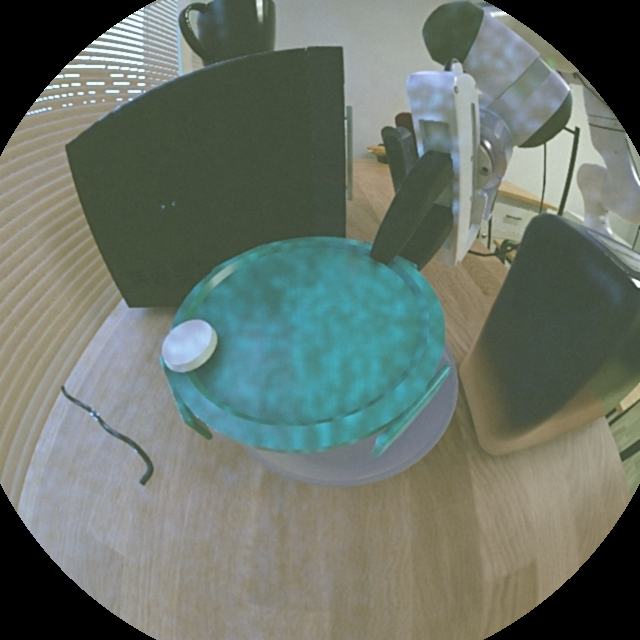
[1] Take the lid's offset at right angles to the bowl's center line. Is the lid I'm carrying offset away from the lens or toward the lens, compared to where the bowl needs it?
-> It's offset away from the lens.

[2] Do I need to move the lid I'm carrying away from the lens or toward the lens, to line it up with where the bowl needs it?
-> I need to move it toward the lens.

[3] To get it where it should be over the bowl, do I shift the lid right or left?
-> right

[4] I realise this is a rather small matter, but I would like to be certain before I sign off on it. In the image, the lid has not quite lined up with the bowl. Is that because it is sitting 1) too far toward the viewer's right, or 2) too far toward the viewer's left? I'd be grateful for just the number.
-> 2

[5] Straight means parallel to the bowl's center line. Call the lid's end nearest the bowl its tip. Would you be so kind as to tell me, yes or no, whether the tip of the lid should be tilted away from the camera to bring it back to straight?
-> No

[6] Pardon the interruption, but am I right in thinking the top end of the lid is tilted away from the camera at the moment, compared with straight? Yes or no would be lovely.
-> No

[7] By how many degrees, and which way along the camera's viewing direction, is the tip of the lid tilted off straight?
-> 3° away from the camera

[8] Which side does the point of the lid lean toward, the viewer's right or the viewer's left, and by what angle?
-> The viewer's right, 2°

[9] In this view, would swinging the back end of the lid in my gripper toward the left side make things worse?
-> Yes

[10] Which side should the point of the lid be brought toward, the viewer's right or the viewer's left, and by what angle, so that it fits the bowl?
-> The viewer's left, 2°
